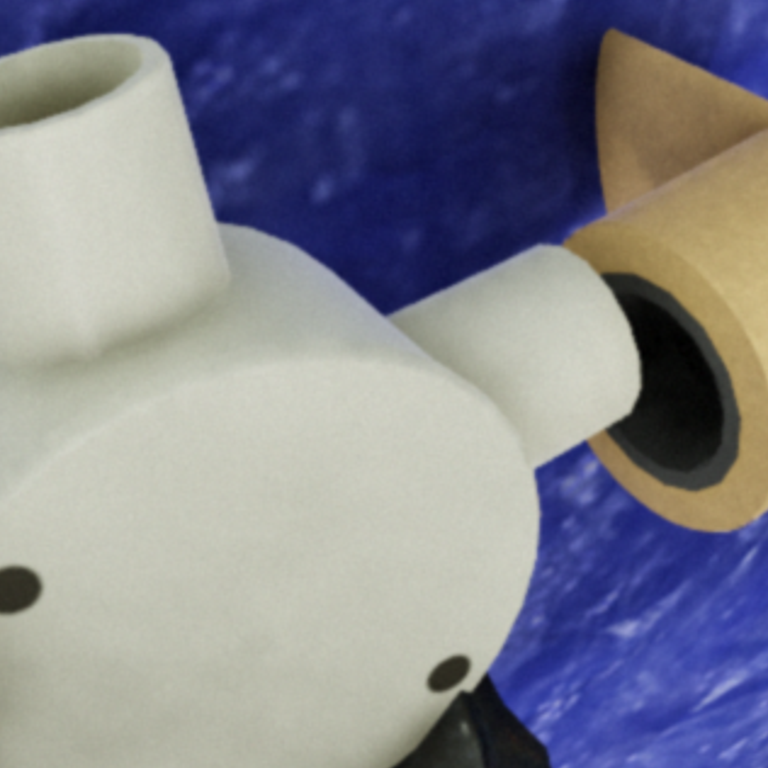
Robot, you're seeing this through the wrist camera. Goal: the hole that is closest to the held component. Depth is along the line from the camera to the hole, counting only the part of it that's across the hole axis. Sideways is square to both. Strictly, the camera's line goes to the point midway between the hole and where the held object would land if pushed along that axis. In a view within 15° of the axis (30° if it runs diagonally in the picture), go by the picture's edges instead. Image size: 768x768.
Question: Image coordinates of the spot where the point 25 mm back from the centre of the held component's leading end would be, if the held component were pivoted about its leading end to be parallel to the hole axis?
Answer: (419, 417)

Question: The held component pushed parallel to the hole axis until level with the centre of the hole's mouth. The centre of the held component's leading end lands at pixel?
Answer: (606, 317)

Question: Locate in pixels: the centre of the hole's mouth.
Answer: (651, 384)

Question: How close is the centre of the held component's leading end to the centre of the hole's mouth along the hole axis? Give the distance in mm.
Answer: 4.2 mm

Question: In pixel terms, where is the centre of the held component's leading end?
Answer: (581, 330)

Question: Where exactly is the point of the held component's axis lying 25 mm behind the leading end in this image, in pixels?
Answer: (412, 418)

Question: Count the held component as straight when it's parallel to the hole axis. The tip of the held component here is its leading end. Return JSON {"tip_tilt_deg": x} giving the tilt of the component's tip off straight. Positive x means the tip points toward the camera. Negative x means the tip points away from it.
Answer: {"tip_tilt_deg": 5}

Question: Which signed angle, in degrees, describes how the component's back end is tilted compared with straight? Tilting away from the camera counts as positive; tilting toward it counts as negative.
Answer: +5°

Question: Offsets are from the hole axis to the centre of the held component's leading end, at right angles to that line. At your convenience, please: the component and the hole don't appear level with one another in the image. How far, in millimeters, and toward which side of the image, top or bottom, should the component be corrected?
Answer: Toward the bottom, 10.5 mm

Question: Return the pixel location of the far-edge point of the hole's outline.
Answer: (604, 408)

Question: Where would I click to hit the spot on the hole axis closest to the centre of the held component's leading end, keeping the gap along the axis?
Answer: (626, 399)

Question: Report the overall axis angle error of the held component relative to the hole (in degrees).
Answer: 5

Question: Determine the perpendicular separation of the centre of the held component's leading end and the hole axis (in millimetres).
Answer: 10.6
